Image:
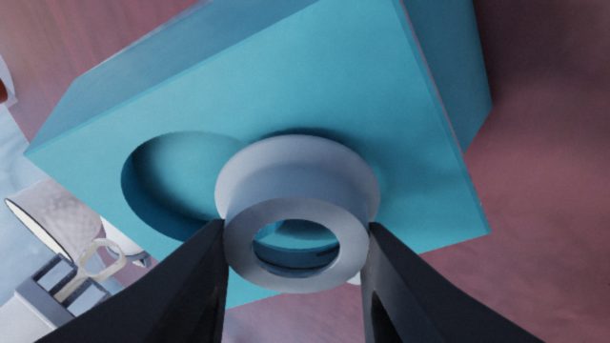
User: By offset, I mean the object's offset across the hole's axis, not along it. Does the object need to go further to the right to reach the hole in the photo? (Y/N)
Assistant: N
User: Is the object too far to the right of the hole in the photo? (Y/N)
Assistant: Y
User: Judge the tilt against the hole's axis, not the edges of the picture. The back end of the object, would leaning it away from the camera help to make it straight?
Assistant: Yes
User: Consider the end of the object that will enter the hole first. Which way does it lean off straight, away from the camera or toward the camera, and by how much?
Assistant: Away from the camera, 3°
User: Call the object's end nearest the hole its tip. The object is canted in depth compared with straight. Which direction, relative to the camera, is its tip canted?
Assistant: Away from the camera
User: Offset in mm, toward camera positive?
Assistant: 6.0 mm
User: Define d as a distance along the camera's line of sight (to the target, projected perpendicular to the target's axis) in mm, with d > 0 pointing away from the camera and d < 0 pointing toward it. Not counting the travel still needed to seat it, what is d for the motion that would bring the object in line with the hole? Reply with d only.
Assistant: 6.0
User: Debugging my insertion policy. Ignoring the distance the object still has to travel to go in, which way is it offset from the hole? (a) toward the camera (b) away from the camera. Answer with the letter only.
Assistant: a
